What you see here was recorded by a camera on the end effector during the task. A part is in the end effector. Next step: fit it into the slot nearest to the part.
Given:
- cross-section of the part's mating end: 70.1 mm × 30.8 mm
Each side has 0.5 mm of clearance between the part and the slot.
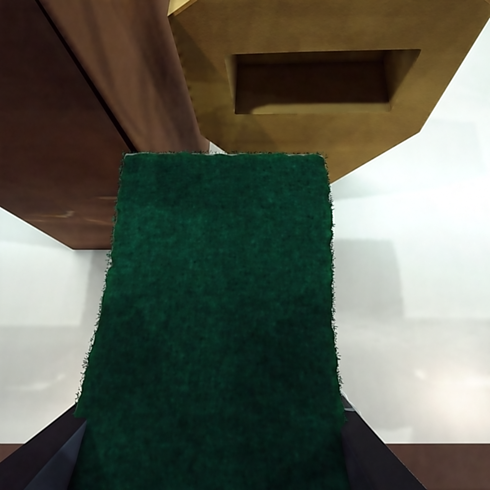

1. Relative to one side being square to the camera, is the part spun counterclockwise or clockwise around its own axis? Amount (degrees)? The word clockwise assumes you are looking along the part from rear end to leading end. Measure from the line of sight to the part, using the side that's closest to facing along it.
6° counterclockwise
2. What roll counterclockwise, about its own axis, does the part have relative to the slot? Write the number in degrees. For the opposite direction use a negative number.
-3
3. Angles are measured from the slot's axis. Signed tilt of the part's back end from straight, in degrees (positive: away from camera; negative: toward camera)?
-4°
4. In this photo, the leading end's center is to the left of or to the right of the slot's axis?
Left
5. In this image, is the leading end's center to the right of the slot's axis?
No
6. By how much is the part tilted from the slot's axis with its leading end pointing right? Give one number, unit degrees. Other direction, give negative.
-1
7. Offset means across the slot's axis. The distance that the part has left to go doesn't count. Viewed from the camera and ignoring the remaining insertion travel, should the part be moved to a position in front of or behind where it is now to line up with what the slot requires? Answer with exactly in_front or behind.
in_front
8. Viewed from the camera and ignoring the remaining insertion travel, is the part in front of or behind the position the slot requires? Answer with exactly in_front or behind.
behind
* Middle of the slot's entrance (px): (315, 85)
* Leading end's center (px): (226, 174)
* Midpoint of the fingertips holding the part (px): (218, 393)
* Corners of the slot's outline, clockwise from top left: (224, 53), (421, 48), (392, 112), (232, 114)
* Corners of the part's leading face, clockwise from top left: (122, 146), (326, 148), (312, 197), (146, 195)
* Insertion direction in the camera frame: [0.04, -0.93, 0.35]
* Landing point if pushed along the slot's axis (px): (232, 89)
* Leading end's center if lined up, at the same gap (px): (319, 172)
